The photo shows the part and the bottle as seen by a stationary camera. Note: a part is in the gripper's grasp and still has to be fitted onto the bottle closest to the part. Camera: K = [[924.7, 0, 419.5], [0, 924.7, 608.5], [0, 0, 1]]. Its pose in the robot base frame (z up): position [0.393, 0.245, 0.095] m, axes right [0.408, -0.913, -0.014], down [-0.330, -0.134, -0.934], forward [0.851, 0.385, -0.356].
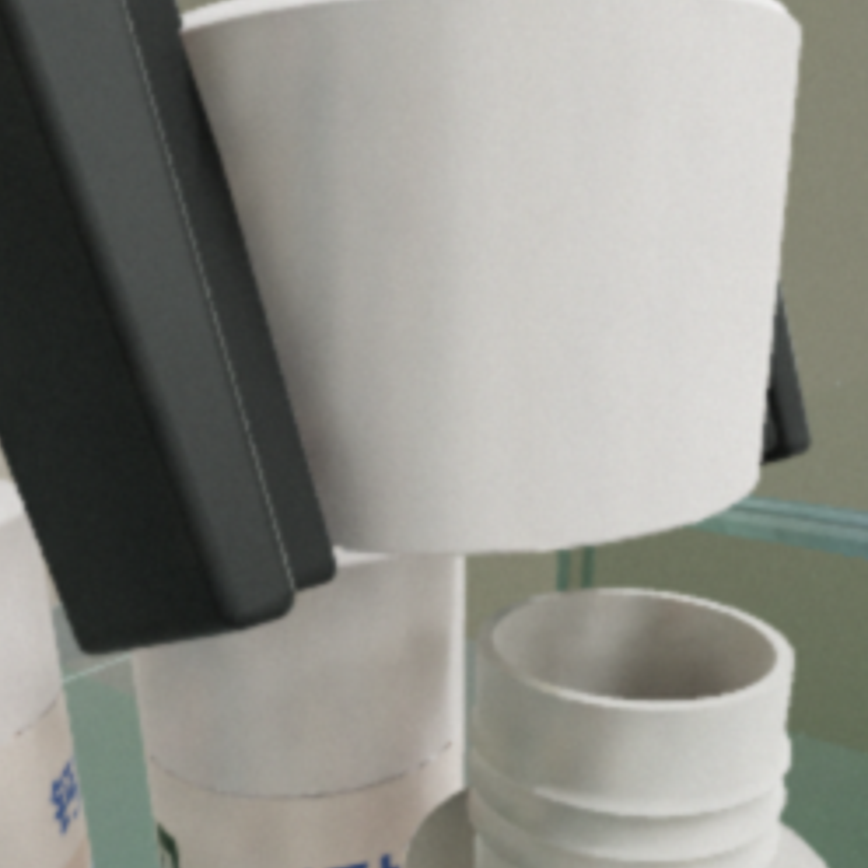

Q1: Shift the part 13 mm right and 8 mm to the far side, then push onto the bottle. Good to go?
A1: Yes. It's already straight, so go ahead.

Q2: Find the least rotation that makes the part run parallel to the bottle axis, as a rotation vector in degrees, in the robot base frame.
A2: [1, 1, 0]

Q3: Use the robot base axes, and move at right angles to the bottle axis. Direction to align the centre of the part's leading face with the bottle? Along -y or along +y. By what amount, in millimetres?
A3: -y, 11 mm

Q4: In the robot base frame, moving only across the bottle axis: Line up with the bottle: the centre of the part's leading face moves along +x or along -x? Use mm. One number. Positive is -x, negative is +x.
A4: -11

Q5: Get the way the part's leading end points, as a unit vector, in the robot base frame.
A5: [0.02, -0.02, -1.00]
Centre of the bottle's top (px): [630, 640]
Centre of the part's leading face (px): [465, 469]
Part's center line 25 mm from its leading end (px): [456, 80]
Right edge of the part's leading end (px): [753, 468]
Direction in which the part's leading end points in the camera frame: [0.04, 0.93, 0.37]
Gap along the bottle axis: 16 mm
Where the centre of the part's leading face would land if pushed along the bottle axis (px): [464, 669]
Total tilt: 1.7°
